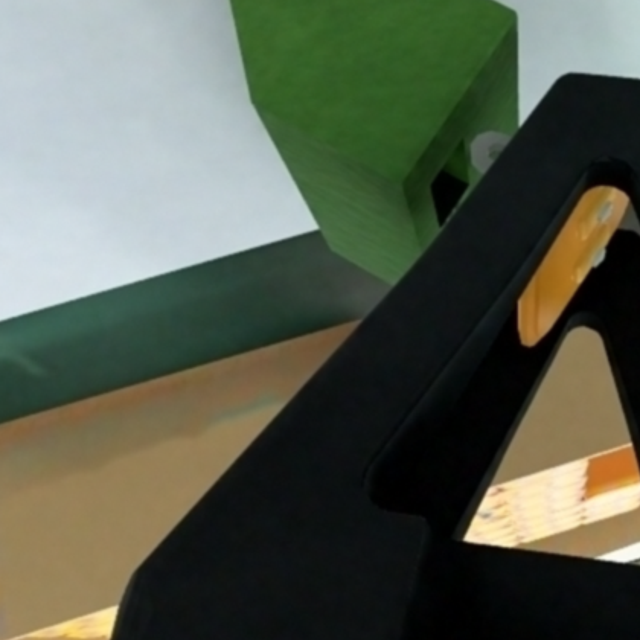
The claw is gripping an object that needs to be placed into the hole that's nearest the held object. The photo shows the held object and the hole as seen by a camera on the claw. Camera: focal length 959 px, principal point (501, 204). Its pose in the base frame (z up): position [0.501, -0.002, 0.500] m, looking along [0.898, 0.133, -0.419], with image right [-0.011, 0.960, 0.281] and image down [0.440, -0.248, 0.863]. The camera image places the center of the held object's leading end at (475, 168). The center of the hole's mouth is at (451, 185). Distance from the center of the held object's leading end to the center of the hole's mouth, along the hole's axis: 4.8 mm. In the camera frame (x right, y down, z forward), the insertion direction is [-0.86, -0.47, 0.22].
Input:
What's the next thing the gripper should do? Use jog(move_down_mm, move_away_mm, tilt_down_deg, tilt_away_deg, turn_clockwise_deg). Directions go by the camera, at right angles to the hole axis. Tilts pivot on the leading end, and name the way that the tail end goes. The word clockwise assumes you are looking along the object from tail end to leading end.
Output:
jog(3.9, 9.9, 0, 5, -8)

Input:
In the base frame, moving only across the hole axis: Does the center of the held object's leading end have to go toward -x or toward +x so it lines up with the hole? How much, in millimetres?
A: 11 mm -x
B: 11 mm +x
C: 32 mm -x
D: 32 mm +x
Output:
B

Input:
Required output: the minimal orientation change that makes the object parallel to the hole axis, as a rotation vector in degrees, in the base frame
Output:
[-2, 3, -3]

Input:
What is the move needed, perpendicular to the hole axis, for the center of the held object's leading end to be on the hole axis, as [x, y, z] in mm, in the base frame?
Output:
[10.6, 0.3, -0.2]

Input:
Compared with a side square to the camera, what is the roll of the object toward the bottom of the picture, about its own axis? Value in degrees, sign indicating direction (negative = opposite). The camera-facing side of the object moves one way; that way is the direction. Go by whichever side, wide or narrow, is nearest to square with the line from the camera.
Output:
-28
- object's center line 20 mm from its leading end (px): (599, 233)
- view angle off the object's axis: 70°
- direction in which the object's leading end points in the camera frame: [-0.84, -0.45, 0.30]
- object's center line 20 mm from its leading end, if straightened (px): (600, 235)
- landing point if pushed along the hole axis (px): (447, 153)
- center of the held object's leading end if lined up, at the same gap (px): (477, 199)
